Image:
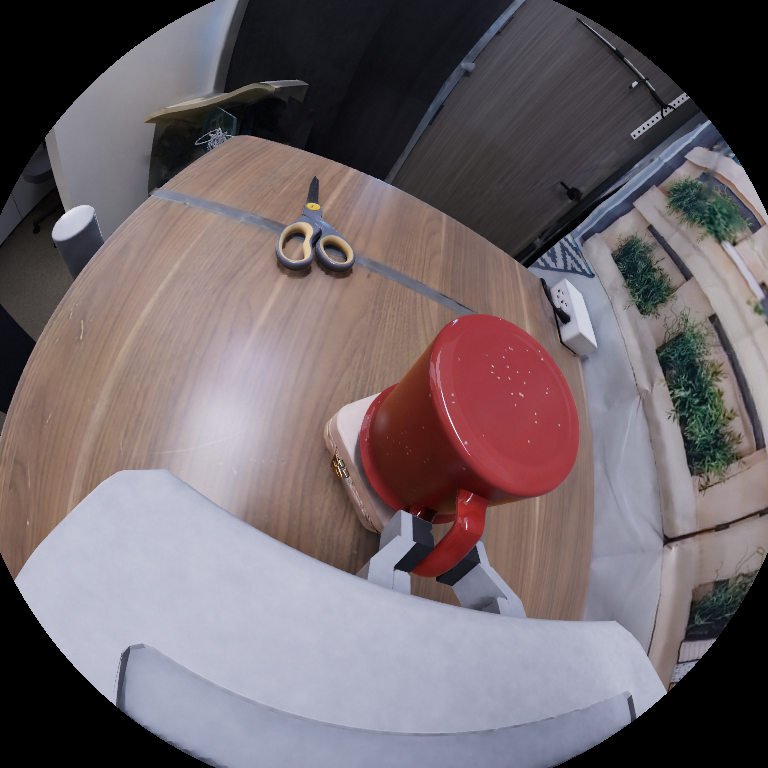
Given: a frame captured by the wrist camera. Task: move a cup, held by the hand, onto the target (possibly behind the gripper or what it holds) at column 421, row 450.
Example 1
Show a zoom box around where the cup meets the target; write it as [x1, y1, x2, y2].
[270, 250, 610, 590]
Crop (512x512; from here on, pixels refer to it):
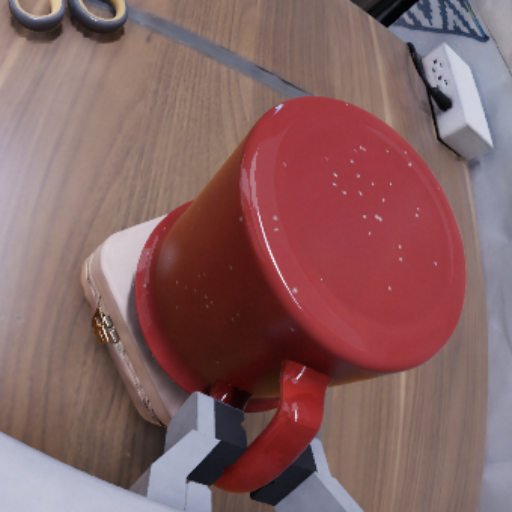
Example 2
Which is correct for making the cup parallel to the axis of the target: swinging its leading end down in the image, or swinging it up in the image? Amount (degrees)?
Up, 7°
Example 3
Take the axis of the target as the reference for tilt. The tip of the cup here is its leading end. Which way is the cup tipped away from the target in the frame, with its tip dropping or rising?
dropping
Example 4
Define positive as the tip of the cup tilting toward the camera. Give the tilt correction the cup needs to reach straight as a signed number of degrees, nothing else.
4
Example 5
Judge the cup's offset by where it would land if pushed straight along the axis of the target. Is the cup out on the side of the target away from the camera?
No
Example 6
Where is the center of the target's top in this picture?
[227, 301]
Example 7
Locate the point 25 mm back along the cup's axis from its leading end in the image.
[276, 280]
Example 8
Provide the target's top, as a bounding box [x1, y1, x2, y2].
[107, 192, 321, 430]
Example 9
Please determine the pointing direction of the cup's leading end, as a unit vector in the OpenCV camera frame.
[-0.32, 0.45, 0.84]
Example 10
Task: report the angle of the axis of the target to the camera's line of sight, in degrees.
33°
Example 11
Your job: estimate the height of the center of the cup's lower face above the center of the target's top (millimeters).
26.8 mm
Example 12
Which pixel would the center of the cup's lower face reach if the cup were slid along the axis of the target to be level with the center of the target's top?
[212, 307]
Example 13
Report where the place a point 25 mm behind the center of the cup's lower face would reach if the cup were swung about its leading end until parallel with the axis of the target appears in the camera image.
[283, 287]
